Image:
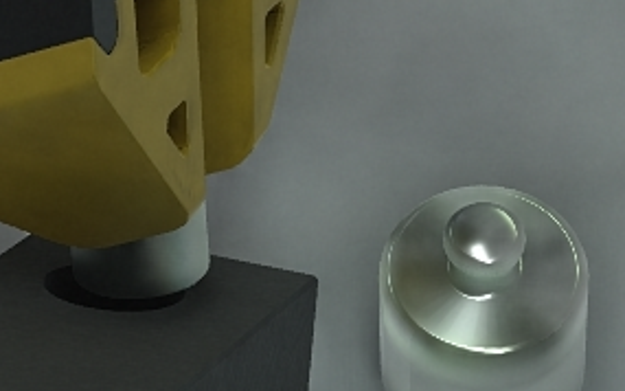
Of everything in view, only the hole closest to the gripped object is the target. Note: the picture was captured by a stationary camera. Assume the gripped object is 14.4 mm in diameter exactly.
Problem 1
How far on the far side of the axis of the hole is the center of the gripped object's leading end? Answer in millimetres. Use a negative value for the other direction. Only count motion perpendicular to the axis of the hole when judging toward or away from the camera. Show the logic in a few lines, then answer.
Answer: Leading end at [141, 273], hole at [114, 286]
Gap along the axis ≈ 2.0 mm
Pushed straight in, it lands at [140, 291]
Its miss has a component of 2.1 px towards the camera
Scale that way ≈ 3.14 px/mm
Offset = 2.1 / 3.14 = 0.7 mm
Answer: -0.7
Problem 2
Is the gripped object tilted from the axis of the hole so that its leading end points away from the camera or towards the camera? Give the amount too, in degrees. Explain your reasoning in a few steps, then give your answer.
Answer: If it were straight, the gripped object would be seen about 71° from end-on
It's seen about 66° from end-on
Its back end leans 71 - 66 = 5° towards the camera, so its leading end points away from the camera
Answer: 5° away
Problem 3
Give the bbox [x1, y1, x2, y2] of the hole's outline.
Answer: [42, 263, 185, 311]
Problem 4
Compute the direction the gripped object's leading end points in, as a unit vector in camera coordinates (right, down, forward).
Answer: [0.09, 0.94, 0.34]
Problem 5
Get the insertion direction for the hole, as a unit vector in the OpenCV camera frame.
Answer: [-0.07, 0.96, 0.26]
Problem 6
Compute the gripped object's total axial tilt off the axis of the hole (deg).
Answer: 10
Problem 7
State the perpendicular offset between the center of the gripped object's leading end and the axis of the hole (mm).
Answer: 2.9
